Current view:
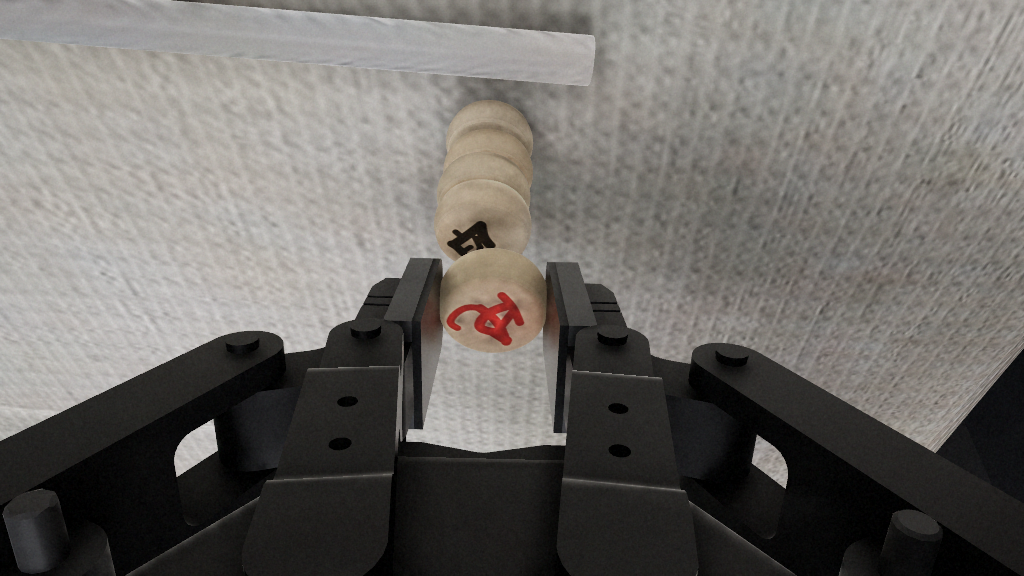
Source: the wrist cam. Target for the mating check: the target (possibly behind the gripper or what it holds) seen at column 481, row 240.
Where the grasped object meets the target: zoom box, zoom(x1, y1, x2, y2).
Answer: zoom(350, 110, 610, 370)
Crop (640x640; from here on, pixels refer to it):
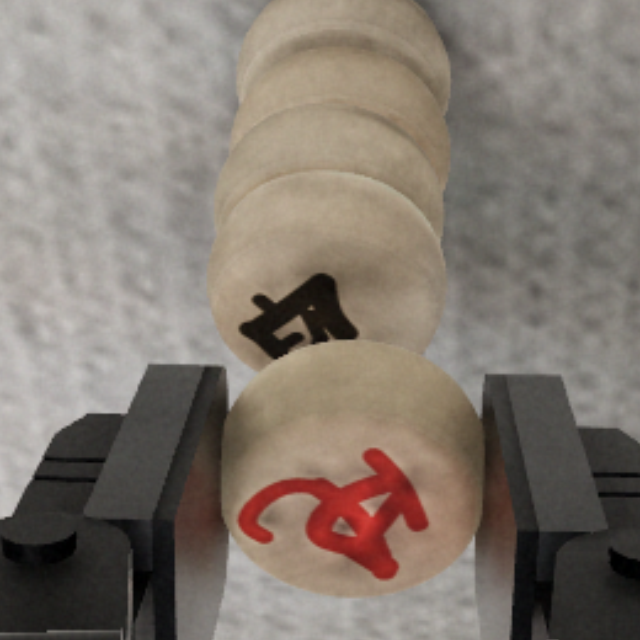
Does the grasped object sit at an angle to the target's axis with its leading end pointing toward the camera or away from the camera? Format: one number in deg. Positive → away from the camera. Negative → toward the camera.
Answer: 8
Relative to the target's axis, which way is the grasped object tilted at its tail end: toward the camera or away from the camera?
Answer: Toward
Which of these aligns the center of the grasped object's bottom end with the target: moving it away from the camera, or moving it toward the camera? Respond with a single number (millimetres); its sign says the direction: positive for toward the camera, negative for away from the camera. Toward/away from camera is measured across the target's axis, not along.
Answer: -5
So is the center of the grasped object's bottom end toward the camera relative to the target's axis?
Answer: Yes
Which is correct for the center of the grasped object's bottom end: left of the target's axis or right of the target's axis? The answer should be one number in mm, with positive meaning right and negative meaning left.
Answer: 4
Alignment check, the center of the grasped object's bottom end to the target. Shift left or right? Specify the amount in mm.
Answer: Left, 4 mm
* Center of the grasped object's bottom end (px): (354,432)
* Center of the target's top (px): (323,321)
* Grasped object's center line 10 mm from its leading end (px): (351,504)
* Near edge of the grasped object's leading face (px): (363,332)
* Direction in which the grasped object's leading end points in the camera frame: [0.01, -0.65, 0.76]
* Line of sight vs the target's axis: 45 degrees
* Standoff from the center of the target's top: 19 mm
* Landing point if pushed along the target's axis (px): (365,289)
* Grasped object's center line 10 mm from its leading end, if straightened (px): (348,515)
